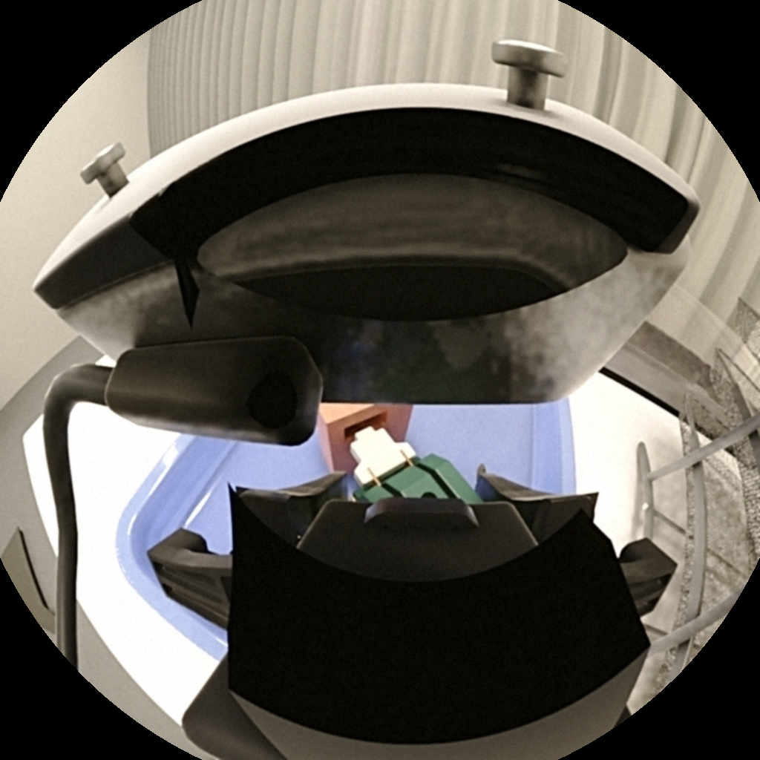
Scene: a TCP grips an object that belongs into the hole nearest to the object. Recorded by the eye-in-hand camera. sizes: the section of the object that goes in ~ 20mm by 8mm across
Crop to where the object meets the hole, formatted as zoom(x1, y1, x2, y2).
zoom(310, 380, 440, 510)
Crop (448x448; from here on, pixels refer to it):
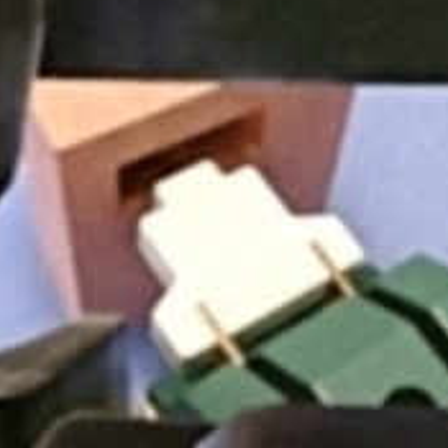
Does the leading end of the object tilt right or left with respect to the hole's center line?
left
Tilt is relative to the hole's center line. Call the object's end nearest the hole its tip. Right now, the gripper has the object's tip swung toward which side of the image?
Left
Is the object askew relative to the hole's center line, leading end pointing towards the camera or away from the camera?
towards
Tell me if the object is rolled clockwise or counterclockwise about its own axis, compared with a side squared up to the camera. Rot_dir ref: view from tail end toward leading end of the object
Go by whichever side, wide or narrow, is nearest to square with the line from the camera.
clockwise
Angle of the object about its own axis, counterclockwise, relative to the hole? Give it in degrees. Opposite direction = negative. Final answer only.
-2
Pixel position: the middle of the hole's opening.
(192, 161)
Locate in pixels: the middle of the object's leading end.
(180, 185)
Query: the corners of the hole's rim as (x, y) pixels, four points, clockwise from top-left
(116, 167), (267, 104), (260, 155), (119, 215)
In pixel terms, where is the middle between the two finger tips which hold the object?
(364, 374)
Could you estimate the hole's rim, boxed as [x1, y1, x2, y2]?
[116, 104, 267, 215]
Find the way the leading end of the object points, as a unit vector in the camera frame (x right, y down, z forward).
[-0.55, -0.66, 0.51]
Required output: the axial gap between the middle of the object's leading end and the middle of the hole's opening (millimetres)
2.5
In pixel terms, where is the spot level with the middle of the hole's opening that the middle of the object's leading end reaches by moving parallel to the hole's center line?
(172, 173)
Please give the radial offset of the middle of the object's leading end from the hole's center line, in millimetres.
3.6
